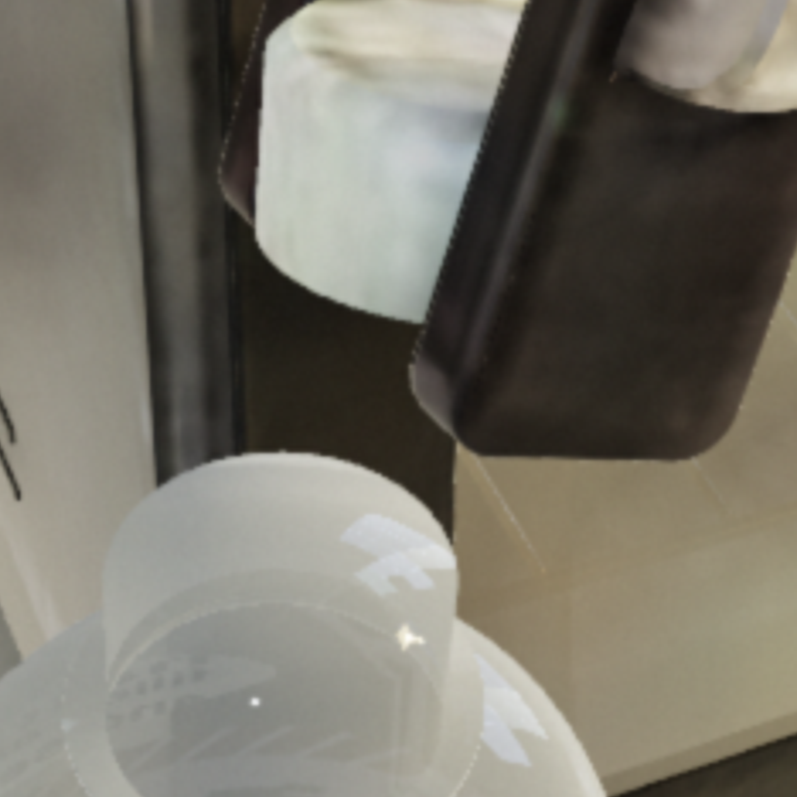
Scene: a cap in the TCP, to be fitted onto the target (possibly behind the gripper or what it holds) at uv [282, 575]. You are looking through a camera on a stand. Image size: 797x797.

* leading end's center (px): (458, 239)
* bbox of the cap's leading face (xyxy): [255, 159, 656, 330]
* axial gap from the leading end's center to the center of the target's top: 20.5 mm
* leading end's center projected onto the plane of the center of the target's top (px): (436, 453)
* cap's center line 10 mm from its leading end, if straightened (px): (470, 121)

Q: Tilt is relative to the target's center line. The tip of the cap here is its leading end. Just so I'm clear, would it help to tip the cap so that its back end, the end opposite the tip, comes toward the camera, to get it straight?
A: Yes

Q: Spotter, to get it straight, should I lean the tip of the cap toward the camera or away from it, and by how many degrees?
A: Away from the camera, 15.0°

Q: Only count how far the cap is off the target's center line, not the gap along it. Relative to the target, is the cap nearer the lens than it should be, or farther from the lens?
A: Farther

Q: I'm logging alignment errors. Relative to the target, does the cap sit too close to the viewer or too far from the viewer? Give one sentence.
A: It sits too far from the viewer.
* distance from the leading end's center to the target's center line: 16.3 mm
